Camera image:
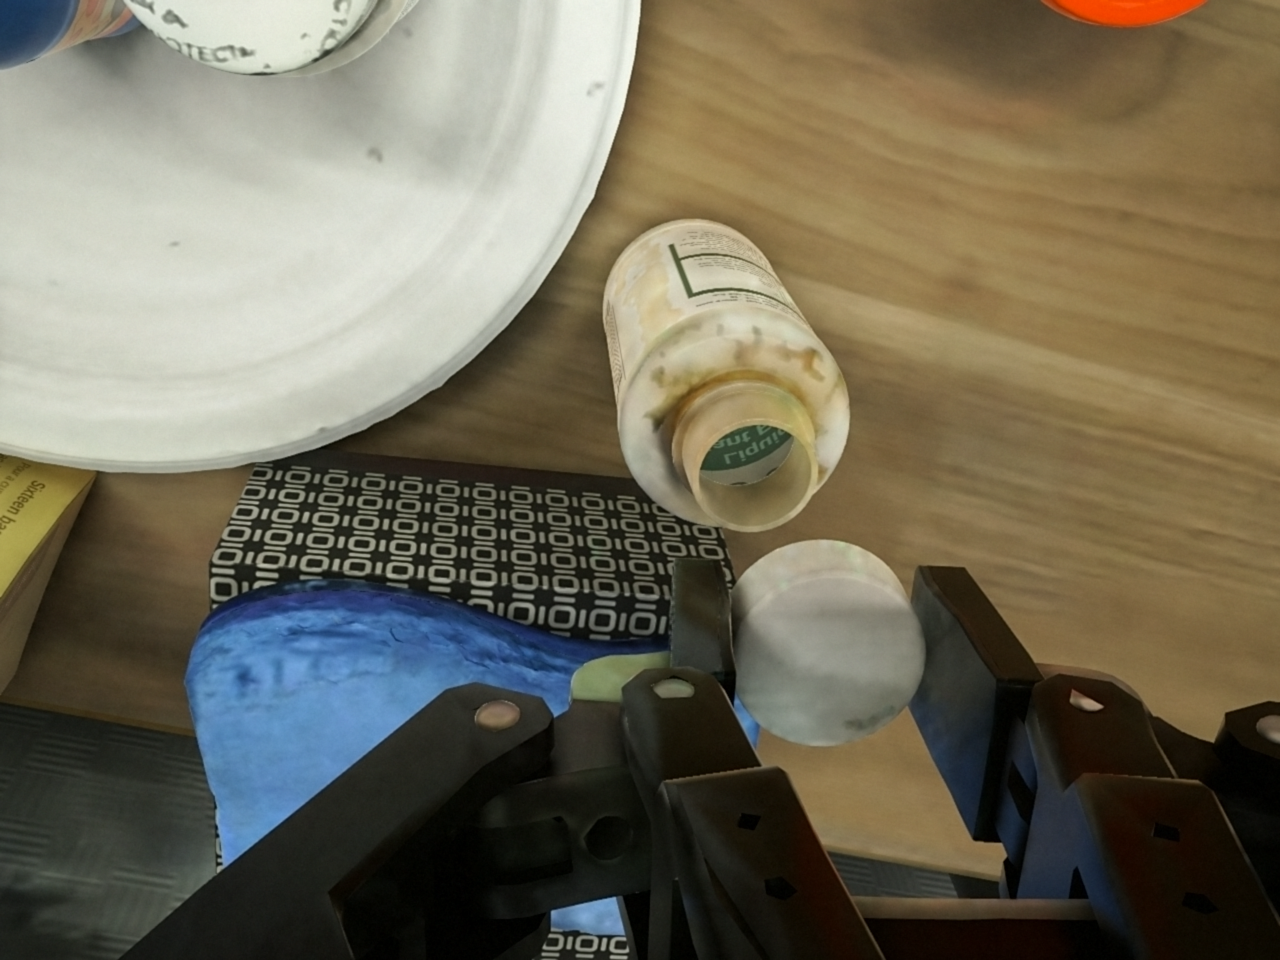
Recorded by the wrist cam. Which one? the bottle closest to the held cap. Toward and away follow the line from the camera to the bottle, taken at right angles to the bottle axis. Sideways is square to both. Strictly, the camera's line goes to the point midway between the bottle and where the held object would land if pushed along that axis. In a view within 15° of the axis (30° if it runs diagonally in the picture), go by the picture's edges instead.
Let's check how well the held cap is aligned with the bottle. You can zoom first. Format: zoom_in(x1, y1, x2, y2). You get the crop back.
zoom_in(570, 330, 1010, 770)
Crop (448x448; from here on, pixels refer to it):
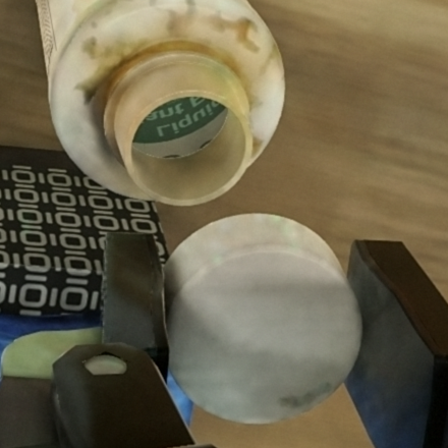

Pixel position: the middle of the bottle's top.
(188, 149)

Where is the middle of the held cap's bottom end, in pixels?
(249, 302)

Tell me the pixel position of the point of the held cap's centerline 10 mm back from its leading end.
(261, 335)

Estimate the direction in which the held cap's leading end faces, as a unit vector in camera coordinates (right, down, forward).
[-0.02, -0.32, 0.95]

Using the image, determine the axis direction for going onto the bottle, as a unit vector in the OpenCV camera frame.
[-0.08, -0.45, 0.89]

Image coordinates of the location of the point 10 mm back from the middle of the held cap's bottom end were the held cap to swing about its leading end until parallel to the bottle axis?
(265, 344)

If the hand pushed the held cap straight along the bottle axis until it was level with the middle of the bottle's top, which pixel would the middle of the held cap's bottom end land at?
(206, 190)

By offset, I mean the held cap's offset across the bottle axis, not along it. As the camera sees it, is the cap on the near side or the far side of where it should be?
the far side

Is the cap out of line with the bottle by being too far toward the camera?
No

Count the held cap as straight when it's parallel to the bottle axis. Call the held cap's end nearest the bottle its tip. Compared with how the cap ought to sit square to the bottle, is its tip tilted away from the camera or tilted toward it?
Away from the camera

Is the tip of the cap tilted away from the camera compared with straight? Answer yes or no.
yes
